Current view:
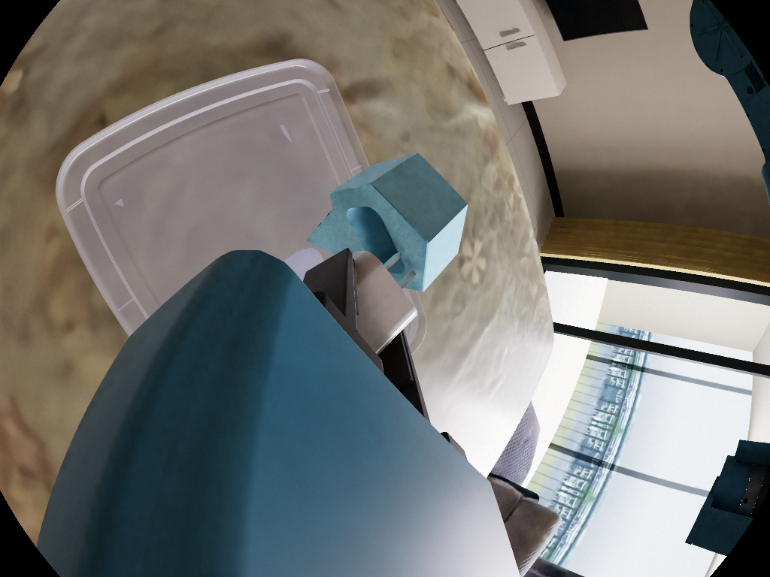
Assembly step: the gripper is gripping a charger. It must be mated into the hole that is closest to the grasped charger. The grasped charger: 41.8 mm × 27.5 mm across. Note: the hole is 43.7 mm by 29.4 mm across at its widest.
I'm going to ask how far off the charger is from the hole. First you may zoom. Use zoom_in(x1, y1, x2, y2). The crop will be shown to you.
zoom_in(300, 150, 530, 380)
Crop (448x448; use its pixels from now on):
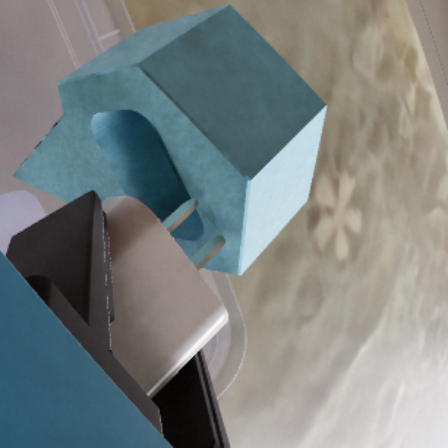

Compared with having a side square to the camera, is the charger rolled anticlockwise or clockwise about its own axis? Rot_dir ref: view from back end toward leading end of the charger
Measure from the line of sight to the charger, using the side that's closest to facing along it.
clockwise

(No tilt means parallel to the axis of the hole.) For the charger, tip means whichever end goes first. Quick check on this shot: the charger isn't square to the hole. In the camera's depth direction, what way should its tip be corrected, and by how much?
Away from the camera, 11°

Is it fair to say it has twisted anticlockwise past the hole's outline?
Yes

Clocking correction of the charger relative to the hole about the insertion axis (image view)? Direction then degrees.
CW 12 deg

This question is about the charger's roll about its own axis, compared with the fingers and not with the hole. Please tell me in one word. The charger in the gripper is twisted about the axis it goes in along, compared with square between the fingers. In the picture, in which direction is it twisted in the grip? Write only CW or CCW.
CCW

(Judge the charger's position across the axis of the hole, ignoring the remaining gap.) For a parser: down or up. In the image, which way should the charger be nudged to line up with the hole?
up

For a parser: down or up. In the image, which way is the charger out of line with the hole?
down

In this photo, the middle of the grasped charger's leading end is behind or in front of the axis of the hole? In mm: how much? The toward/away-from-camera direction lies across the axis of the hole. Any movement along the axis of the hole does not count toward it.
in front, 12 mm

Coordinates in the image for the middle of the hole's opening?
x=146, y=177

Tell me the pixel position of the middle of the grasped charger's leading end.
x=209, y=218

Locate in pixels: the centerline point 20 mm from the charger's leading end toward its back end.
x=156, y=269

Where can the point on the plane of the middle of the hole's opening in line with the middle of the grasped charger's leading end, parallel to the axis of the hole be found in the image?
x=212, y=215
